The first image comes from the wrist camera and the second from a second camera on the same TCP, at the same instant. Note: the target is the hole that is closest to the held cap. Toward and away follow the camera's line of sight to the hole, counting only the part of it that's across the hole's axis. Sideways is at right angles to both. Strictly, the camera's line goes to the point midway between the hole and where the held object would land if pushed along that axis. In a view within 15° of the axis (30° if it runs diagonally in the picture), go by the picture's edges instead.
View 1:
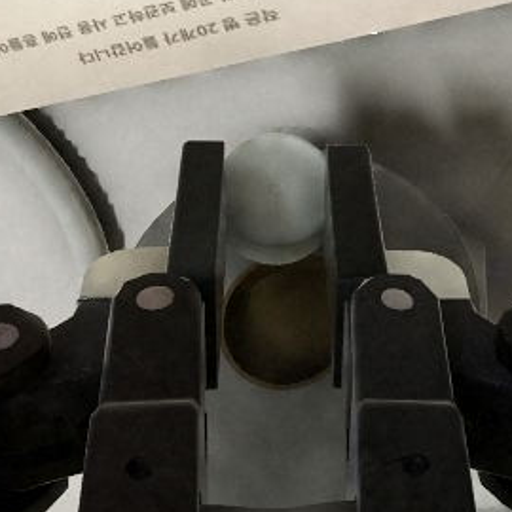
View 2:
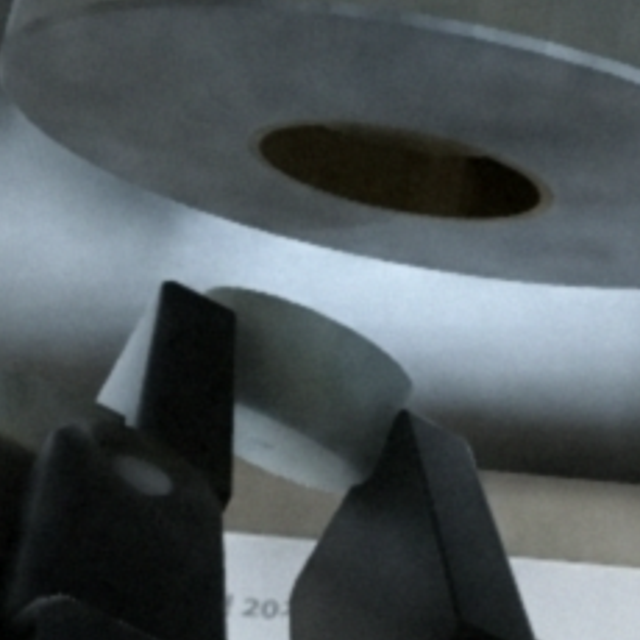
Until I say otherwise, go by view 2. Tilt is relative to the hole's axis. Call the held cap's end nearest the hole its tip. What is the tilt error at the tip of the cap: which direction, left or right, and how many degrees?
Right, 11°
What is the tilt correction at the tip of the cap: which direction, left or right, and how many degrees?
Left, 11°
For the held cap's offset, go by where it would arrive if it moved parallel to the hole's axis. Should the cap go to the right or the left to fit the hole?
It should go to the right.
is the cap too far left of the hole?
yes
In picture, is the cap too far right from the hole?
No
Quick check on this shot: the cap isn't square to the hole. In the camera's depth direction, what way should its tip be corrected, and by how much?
Toward the camera, 9°
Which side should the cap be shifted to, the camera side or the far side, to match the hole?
The camera side, 15.6 mm.
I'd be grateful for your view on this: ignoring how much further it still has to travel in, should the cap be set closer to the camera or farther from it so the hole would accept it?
closer
